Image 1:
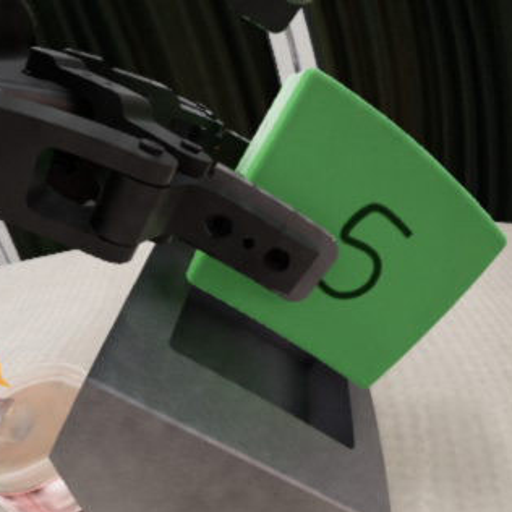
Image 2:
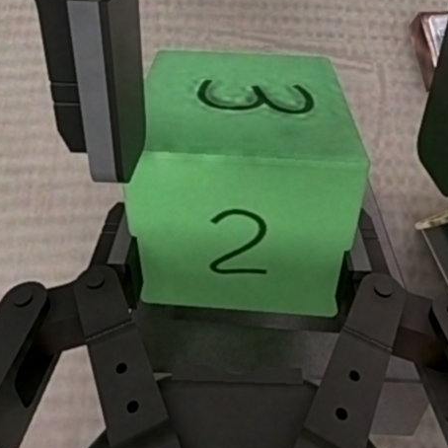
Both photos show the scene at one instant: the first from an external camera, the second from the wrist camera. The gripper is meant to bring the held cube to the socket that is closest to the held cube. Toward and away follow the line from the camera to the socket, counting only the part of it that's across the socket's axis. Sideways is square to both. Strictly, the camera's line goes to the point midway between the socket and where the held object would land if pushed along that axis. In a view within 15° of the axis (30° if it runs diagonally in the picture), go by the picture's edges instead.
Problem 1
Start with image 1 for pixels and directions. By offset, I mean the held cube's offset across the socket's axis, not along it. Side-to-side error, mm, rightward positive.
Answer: -9 mm

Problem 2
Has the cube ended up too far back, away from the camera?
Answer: Yes
